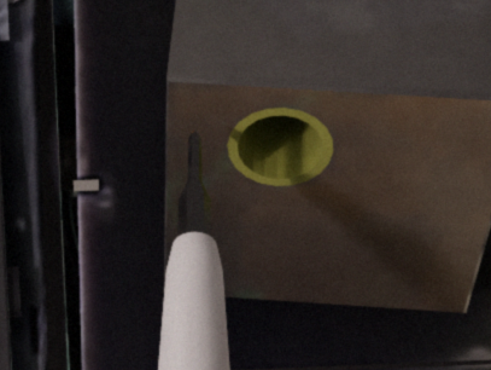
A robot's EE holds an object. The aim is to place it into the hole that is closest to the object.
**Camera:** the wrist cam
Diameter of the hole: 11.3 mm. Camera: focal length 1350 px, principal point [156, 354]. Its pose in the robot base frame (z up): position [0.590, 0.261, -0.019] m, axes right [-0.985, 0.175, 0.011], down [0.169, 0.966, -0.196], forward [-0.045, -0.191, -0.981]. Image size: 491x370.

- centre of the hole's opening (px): [280, 148]
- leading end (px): [195, 128]
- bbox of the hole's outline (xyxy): [237, 115, 323, 179]
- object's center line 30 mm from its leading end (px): [194, 319]
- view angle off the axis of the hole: 43 degrees
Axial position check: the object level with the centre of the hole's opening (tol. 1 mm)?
no
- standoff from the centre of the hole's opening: 4 mm
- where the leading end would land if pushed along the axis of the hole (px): [197, 106]
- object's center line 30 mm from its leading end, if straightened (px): [177, 310]
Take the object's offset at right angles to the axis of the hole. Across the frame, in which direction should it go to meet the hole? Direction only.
right
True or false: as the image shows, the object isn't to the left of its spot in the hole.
False
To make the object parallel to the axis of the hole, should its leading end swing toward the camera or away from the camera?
away
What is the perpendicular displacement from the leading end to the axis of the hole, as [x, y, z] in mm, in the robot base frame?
[-10.3, 5.5, -5.1]
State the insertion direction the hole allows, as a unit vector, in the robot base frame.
[-0.24, -0.86, -0.45]
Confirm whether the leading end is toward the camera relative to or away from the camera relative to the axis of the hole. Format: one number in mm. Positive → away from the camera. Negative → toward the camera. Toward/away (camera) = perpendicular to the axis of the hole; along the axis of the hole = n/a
-6
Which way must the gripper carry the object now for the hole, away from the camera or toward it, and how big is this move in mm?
Away from the camera, 6 mm.
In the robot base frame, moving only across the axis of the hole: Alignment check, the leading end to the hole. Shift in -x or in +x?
-x
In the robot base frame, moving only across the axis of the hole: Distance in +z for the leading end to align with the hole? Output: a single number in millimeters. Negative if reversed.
-5
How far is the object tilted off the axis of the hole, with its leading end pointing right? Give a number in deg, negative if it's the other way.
-4
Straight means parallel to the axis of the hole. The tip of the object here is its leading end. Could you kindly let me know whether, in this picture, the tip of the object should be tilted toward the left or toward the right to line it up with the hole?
The tip should be tilted toward the right.
